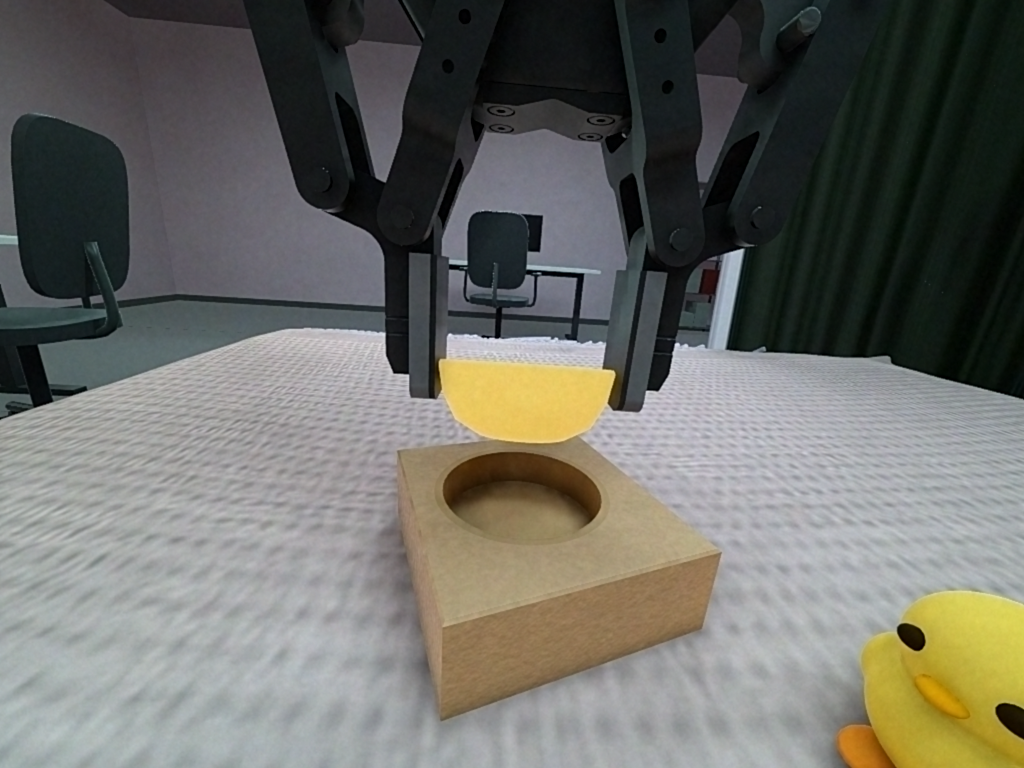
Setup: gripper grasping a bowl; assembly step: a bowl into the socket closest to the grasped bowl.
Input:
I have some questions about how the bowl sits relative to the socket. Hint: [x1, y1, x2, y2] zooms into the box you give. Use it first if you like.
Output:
[410, 330, 710, 630]
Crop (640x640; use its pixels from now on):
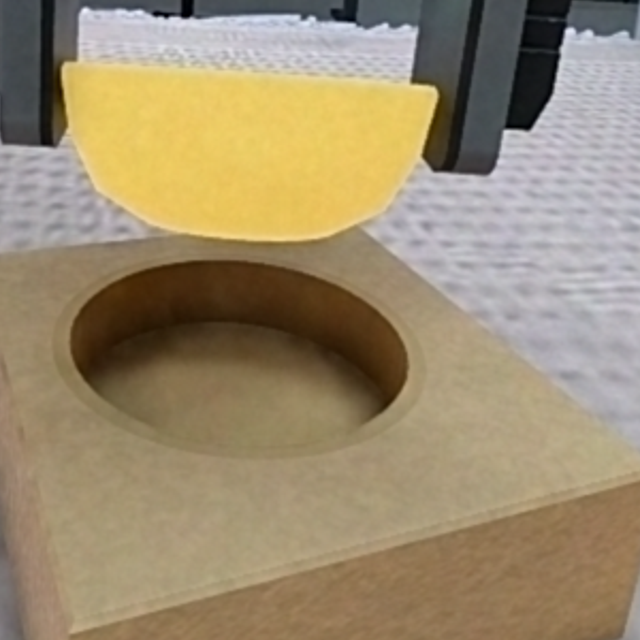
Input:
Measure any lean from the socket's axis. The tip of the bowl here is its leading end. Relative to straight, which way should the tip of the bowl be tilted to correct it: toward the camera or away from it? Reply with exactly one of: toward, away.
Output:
away
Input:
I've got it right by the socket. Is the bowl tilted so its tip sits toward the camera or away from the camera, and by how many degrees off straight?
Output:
Tip toward the camera, 15.0°
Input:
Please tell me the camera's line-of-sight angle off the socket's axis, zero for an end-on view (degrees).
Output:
58.8 deg
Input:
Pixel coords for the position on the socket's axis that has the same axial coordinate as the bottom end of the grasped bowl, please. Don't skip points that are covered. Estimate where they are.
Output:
(248, 217)
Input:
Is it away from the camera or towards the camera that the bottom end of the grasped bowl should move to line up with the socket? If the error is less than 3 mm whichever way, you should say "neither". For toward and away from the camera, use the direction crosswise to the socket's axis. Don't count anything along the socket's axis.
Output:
neither
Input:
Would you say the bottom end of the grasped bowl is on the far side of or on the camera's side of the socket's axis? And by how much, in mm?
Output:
Camera's side, 1.8 mm
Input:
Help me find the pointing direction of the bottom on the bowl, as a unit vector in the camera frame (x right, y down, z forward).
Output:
[-0.07, 1.00, 0.04]
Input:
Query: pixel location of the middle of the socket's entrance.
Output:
(238, 336)
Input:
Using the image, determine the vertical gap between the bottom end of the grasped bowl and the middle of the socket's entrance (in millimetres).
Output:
18.3 mm
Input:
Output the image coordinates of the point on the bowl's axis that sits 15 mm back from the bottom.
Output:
(245, 111)
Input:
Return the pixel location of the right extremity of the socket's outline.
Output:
(407, 351)
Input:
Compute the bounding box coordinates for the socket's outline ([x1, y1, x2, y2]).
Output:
[69, 259, 407, 445]
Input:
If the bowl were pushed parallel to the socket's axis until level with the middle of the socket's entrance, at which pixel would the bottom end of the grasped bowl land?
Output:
(228, 341)
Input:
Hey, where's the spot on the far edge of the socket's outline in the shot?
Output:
(244, 260)
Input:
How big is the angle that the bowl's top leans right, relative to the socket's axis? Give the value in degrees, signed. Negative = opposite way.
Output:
-0.6
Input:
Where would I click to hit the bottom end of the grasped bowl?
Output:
(237, 222)
